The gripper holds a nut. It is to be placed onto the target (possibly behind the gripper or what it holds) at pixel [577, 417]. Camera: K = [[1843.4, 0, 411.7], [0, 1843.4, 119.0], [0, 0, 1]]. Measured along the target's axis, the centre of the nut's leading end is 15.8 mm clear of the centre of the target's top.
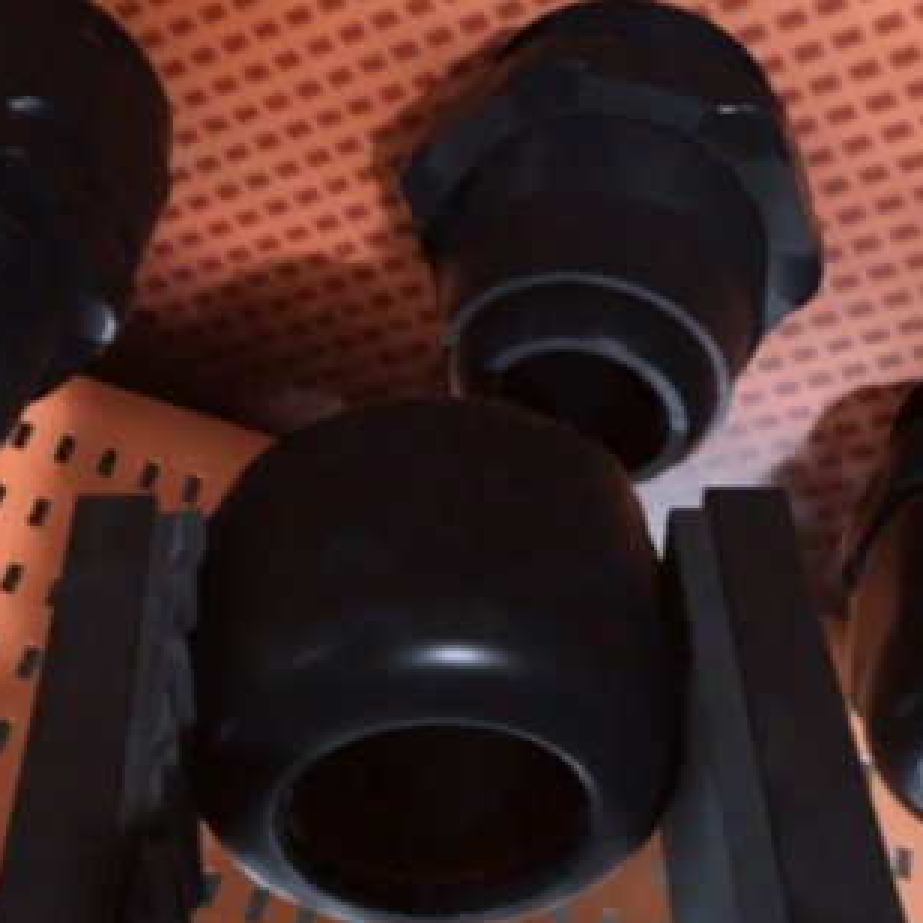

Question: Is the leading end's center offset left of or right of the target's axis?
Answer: left

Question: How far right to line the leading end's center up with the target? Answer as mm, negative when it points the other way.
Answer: +10.5

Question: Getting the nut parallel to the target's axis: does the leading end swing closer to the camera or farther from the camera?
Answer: closer

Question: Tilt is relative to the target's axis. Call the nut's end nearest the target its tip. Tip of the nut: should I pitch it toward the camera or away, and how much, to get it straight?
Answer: Toward, 4°

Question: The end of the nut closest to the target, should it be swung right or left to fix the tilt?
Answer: It should be swung right.

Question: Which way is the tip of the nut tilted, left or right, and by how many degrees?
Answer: Left, 12 degrees

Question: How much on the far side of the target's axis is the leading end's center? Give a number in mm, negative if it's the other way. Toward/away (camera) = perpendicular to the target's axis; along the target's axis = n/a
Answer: +3.5

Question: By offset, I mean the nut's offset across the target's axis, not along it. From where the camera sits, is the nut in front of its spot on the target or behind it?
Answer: behind
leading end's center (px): (428, 551)
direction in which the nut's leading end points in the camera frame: [-0.02, -0.58, 0.81]
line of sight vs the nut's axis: 49°
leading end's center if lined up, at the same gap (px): (553, 552)
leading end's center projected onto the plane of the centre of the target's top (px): (460, 417)
